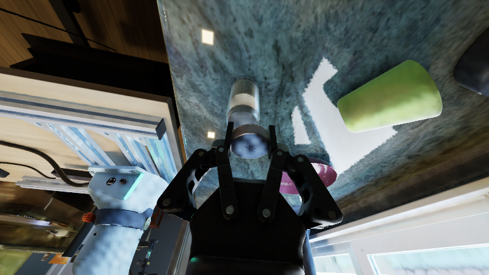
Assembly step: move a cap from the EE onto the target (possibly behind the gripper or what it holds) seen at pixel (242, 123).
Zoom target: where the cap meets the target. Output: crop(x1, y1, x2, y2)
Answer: crop(200, 80, 300, 180)
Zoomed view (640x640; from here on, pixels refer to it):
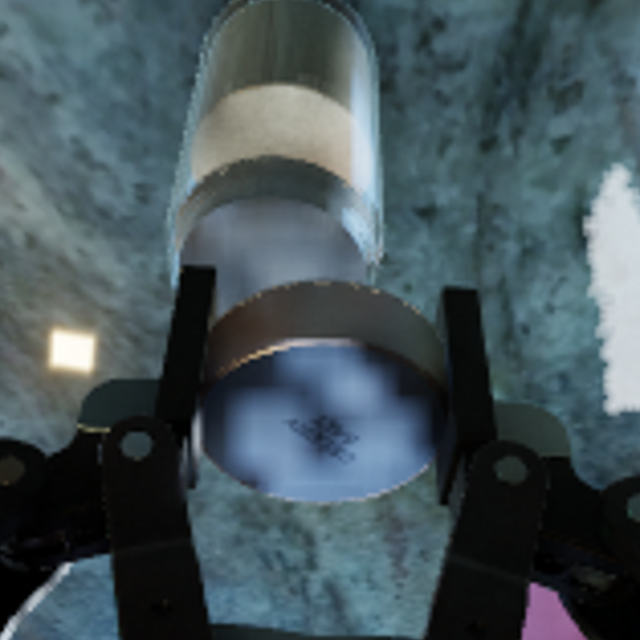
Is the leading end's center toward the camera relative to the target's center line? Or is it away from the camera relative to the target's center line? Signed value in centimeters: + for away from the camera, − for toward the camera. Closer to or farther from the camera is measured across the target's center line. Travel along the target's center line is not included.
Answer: 0.56
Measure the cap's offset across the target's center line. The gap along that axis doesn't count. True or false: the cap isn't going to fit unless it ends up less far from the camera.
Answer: True
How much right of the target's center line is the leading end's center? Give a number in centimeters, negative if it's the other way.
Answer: 1.04
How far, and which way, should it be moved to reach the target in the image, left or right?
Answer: 10.4 mm left
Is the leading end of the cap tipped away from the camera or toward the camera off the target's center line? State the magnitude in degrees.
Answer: Away, 1°
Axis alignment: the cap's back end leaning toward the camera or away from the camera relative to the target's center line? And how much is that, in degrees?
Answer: Toward, 1°
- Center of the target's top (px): (272, 277)
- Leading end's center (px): (321, 370)
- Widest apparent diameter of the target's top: 208 px
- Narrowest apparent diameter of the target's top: 155 px
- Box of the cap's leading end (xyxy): [198, 277, 446, 447]
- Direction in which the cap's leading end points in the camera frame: [0.04, -0.72, 0.69]
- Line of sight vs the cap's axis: 46°
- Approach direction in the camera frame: [0.05, -0.73, 0.68]
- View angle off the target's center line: 42°
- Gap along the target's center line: 1.87 cm
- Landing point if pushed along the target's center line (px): (323, 301)
